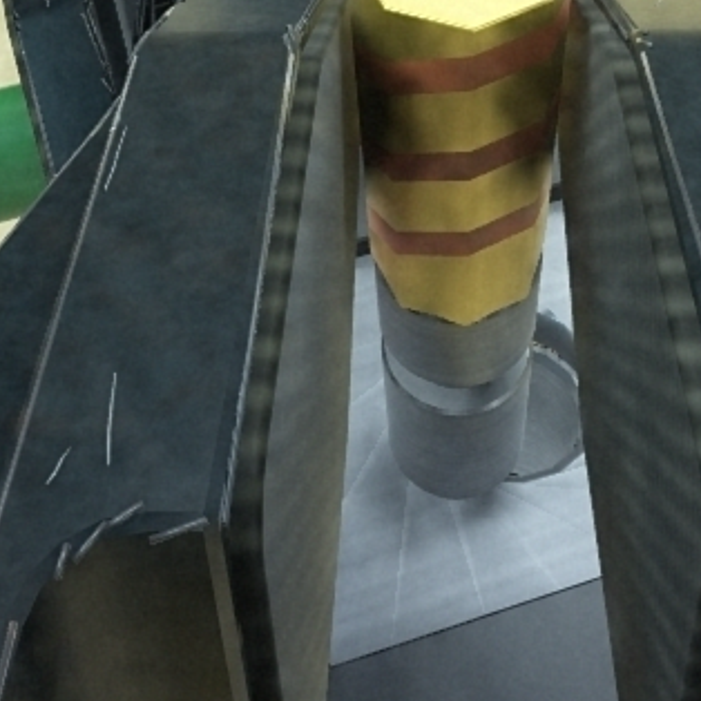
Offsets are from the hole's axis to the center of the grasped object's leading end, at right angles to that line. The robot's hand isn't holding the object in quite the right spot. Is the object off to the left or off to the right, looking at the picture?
It's off to the left.
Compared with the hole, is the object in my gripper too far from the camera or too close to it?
It's too close to the camera.
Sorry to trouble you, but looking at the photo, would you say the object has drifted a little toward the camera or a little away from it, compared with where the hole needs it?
toward
